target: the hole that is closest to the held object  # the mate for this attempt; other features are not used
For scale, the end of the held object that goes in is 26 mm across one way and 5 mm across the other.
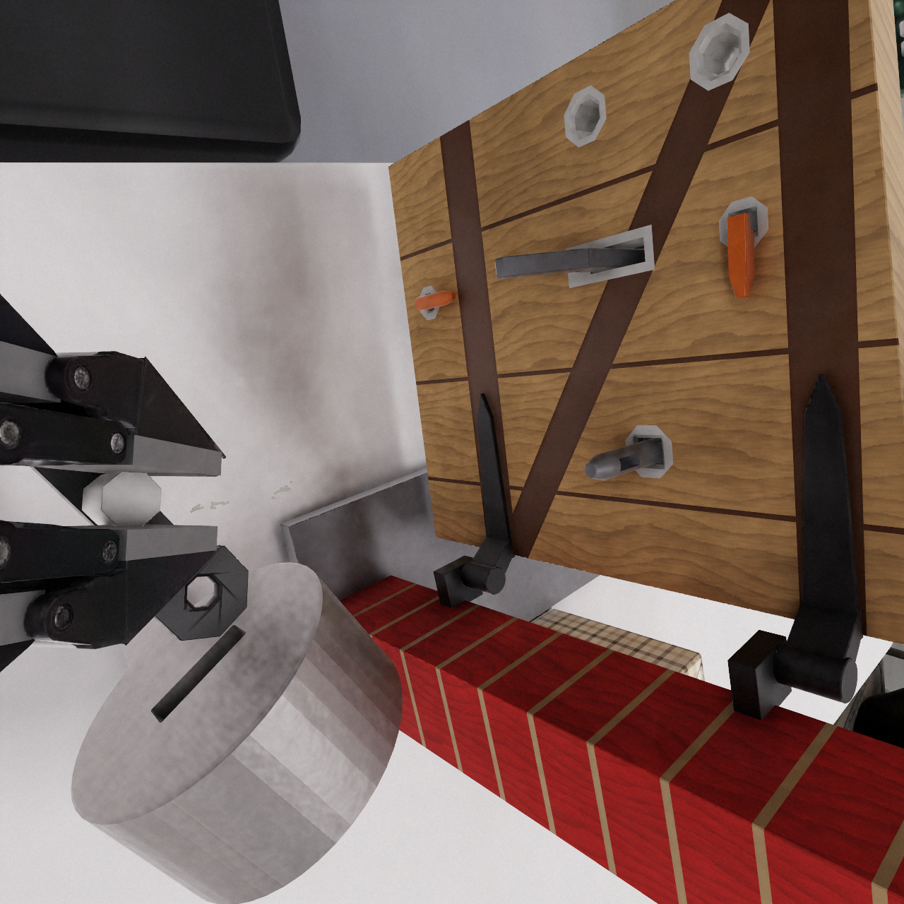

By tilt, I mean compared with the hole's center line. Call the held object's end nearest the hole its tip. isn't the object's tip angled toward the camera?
yes
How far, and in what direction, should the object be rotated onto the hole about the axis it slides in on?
5 degrees clockwise
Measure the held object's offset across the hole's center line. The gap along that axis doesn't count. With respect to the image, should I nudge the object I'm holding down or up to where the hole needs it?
down
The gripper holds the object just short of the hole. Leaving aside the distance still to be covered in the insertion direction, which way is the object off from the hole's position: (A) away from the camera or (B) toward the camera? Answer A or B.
B
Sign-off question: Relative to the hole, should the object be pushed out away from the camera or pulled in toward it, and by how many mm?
Out away from the camera, 1.2 mm
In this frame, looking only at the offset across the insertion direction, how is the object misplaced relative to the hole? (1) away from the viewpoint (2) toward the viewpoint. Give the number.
2
